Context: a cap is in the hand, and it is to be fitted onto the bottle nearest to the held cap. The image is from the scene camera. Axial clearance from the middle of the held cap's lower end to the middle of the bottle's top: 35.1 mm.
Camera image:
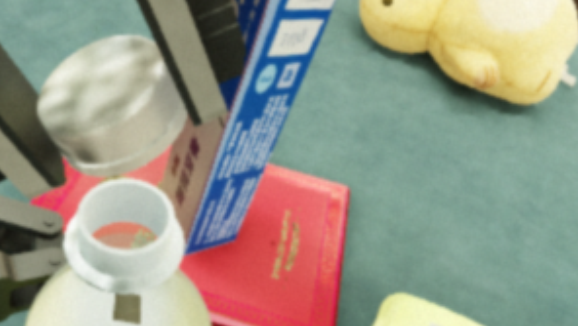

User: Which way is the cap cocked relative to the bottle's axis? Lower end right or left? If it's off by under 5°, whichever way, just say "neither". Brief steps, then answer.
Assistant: Lower end at (124, 122)
10 mm back along its center line: (103, 88)
If it were straight, that would be at (126, 84)
The difference has a component of 23.2 px left
At about 5.23 px/mm, that's 23.2 / 5.23 = 4.4 mm
Its top leans asin(4.4 / 10) = 26° that way, so its lower end points right
Answer: right
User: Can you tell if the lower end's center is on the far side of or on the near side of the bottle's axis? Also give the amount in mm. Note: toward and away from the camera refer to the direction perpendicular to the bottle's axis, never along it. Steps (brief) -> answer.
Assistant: Lower end at (124, 122), bottle at (126, 213)
Gap along the axis ≈ 35.1 mm
Pushed straight on, it lands at (118, 227)
Its miss has a component of 14.7 px to the near side
Scale that way ≈ 3.15 px/mm
Offset = 14.7 / 3.15 = 4.7 mm
Answer: 4.7 mm to the near side
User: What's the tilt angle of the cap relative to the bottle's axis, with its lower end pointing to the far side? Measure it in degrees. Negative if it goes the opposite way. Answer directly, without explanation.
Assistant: 4
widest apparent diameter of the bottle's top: 98 px
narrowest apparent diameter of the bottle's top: 76 px
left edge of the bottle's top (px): (76, 210)
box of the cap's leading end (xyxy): [63, 74, 188, 177]
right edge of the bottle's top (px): (175, 216)
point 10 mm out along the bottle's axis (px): (128, 187)
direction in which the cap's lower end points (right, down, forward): [0.34, 0.61, 0.71]
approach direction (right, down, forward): [-0.11, 0.70, 0.71]
